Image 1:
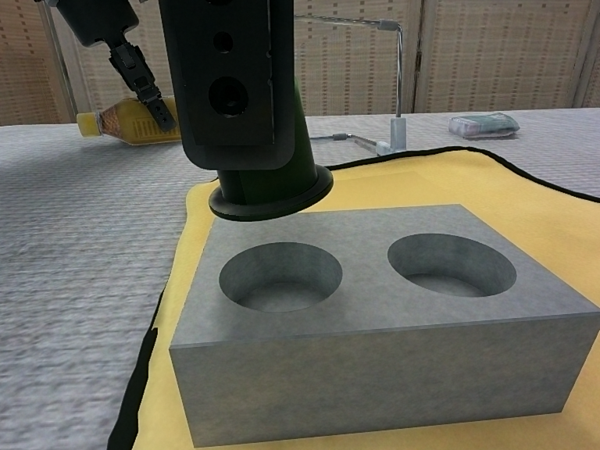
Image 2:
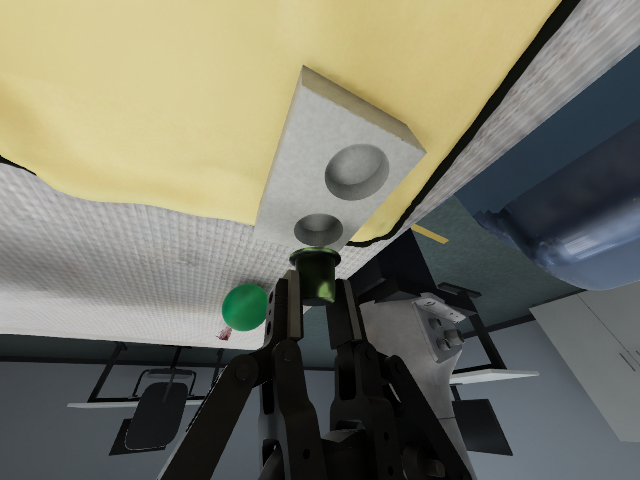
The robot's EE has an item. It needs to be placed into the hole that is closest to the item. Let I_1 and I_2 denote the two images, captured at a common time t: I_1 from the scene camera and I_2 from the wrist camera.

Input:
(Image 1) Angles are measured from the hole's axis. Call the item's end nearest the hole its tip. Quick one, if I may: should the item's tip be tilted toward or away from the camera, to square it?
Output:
Toward

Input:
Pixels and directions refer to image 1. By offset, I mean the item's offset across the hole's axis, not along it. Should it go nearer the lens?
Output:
Yes

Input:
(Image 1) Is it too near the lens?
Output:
No

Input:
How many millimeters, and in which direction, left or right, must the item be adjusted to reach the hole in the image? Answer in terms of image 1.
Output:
1.3 mm, right

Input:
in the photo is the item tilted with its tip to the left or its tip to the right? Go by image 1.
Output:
right

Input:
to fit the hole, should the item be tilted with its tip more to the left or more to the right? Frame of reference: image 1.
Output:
left

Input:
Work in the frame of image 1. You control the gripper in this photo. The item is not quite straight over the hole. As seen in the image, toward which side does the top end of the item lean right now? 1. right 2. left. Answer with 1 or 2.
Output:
2
